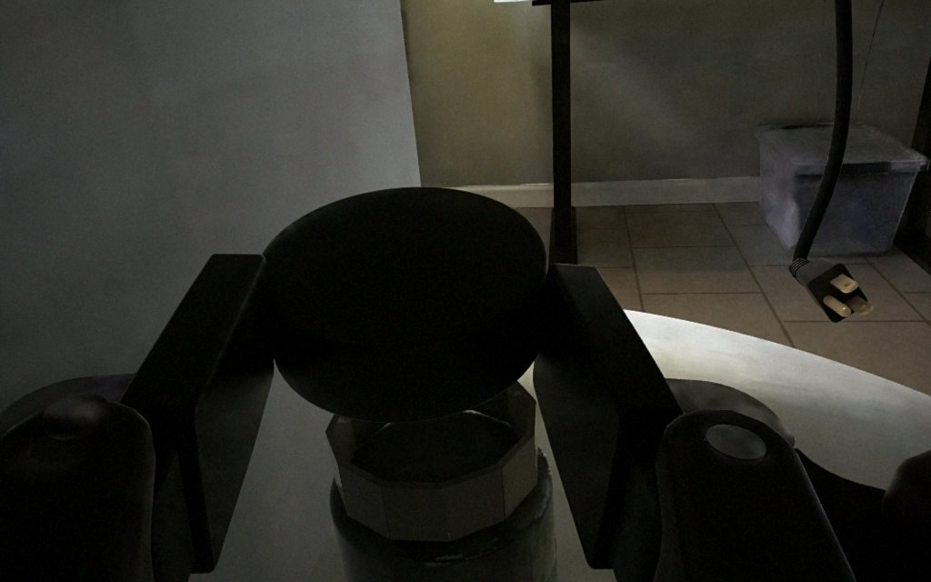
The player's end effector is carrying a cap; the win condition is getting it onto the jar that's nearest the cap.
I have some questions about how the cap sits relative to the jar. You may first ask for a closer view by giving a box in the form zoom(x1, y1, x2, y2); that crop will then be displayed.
zoom(130, 112, 600, 582)
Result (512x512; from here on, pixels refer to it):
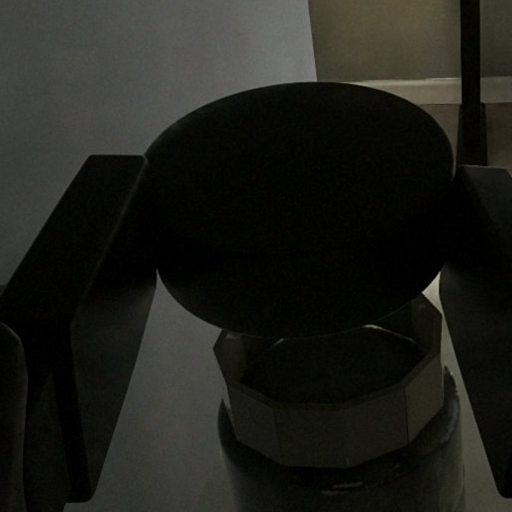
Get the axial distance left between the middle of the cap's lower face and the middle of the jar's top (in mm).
20.8
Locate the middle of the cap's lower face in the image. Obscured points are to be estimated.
(304, 232)
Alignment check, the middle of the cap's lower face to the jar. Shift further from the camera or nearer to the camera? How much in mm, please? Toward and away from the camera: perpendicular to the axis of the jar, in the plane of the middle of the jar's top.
3.3 mm further
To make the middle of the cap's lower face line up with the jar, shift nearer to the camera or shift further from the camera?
further
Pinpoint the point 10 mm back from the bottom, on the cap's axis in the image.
(296, 178)
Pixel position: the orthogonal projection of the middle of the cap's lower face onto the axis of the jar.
(315, 221)
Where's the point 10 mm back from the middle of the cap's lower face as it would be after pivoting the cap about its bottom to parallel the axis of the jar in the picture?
(296, 172)
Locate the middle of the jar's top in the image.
(328, 331)
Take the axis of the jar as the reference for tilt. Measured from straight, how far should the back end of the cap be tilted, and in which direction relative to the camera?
11°, away from the camera
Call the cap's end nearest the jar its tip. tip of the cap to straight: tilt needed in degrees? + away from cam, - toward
-11°
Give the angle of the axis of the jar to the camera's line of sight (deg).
54
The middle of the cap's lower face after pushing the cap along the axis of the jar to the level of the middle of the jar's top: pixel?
(319, 344)
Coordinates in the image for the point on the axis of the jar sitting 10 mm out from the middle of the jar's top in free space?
(322, 280)
